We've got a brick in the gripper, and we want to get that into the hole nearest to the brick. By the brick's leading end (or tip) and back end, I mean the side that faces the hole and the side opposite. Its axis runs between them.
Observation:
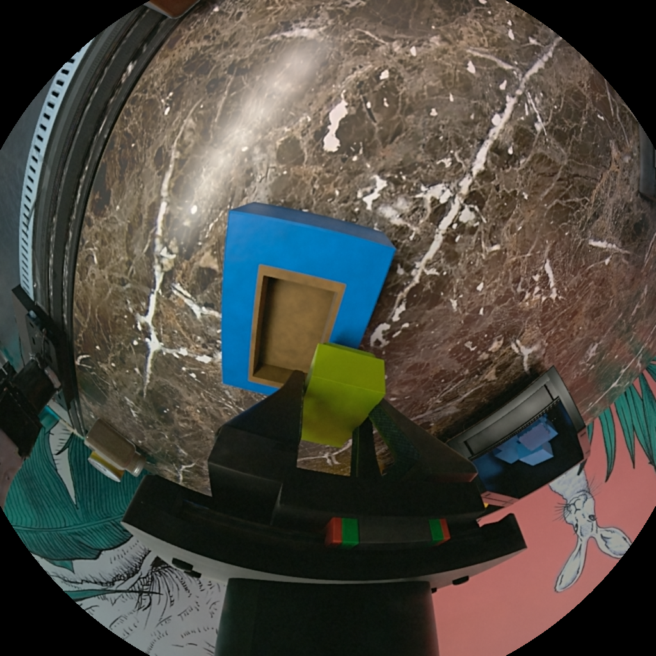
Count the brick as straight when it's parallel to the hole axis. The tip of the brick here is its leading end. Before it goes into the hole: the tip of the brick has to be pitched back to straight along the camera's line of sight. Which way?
Away from the lens

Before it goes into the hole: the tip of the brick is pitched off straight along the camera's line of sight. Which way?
Toward the lens

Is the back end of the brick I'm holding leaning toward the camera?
No.

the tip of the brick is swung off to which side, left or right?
right

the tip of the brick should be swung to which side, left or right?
left

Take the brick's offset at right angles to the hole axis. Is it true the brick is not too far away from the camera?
No

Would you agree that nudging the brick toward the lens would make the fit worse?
No

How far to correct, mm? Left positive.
27.5 mm

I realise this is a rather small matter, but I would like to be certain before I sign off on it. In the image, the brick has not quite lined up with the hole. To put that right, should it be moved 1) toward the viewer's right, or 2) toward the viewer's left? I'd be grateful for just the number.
2
